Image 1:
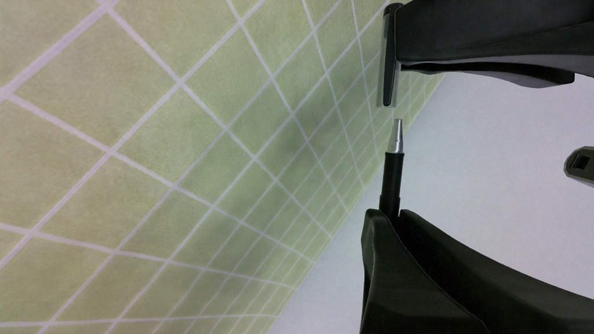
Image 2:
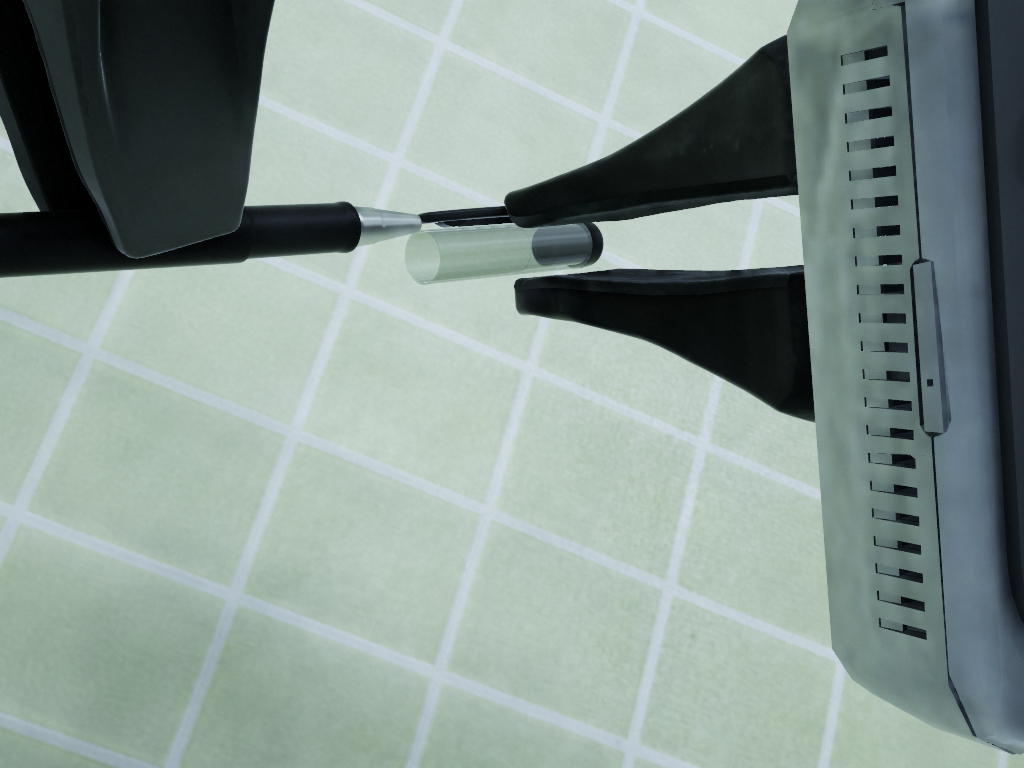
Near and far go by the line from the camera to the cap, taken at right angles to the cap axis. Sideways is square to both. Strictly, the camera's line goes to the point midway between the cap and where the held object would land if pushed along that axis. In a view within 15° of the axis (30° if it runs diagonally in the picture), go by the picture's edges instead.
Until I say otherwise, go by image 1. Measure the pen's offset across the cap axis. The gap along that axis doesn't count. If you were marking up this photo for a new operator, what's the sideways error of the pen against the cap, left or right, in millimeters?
Right, 5.9 mm
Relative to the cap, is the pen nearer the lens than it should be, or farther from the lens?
Nearer
